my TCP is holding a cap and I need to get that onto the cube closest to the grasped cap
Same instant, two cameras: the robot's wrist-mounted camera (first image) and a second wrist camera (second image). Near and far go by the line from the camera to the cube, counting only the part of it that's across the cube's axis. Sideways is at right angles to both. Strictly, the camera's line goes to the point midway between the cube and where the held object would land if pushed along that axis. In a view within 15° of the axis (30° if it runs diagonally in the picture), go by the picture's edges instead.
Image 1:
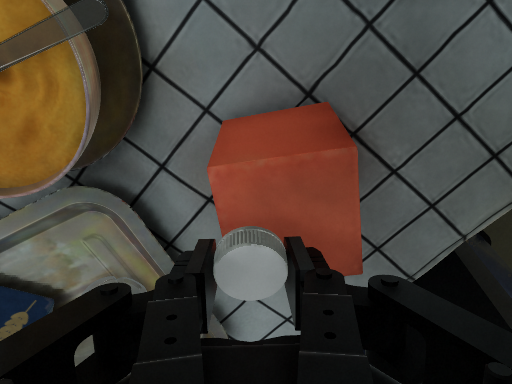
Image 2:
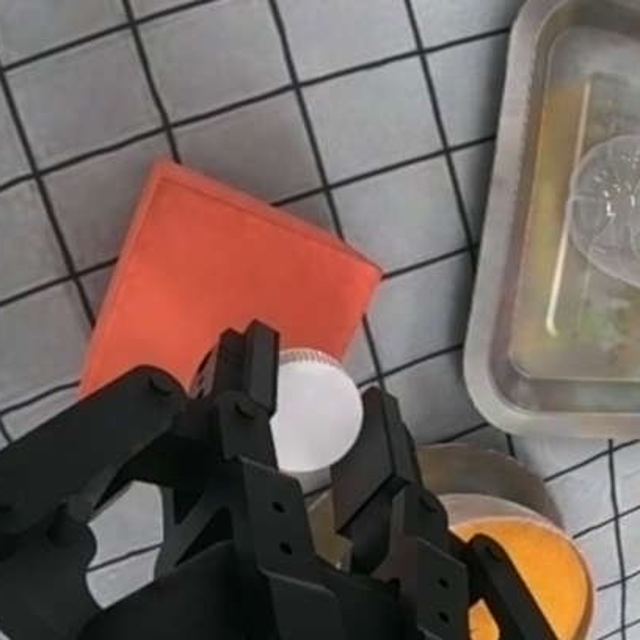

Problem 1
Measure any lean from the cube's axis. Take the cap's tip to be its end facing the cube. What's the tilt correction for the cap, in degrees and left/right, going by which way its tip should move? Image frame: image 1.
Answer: 3° right
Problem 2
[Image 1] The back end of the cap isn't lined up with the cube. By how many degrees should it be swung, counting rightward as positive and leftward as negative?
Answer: -3°
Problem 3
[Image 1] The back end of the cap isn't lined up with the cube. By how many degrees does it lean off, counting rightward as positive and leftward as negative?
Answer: +3°
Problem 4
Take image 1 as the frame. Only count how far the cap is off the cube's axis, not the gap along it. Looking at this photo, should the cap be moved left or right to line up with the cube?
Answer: It should be moved right.
